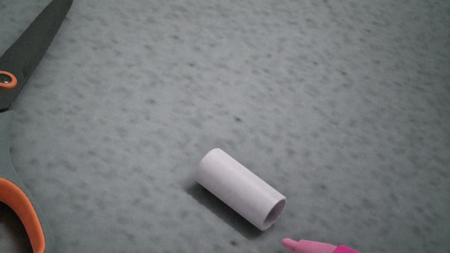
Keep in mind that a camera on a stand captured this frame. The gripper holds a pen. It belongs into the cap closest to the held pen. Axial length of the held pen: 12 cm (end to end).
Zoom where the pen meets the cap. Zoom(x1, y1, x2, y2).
zoom(200, 143, 310, 253)
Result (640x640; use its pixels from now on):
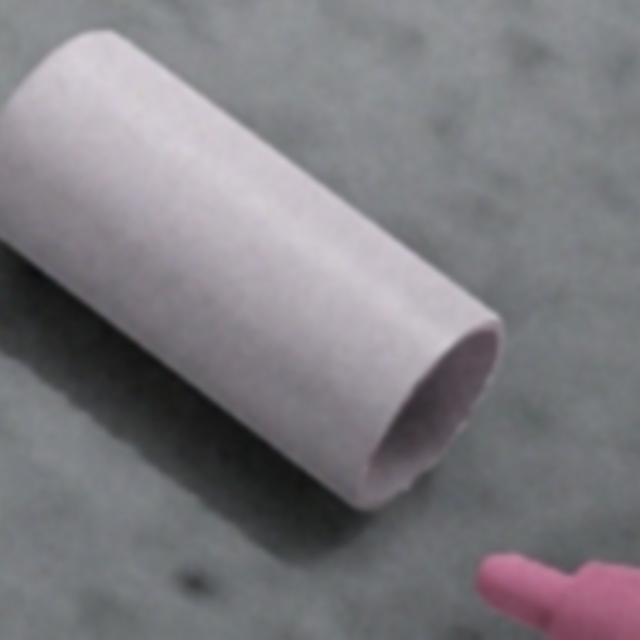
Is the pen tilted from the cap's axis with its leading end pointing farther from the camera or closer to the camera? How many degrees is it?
7° farther
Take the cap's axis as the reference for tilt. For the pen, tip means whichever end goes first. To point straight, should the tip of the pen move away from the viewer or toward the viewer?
toward
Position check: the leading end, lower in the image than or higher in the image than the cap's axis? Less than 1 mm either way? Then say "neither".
lower
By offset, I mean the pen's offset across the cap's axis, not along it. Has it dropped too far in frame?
Yes
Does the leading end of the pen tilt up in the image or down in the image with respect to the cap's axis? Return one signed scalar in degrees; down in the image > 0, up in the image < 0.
13
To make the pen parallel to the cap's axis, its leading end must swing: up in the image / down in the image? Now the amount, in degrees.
13° up
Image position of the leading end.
(484, 573)
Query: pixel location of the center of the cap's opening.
(431, 415)
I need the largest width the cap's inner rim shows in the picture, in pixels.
211
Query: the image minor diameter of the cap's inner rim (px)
59
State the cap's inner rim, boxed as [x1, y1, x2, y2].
[363, 329, 497, 501]
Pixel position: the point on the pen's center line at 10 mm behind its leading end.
(614, 629)
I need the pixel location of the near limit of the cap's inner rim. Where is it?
(407, 397)
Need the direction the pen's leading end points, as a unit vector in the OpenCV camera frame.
[-0.83, -0.32, 0.44]
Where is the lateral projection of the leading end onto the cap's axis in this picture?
(545, 501)
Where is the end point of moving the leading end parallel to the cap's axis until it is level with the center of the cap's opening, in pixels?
(370, 487)
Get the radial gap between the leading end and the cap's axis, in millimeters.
6
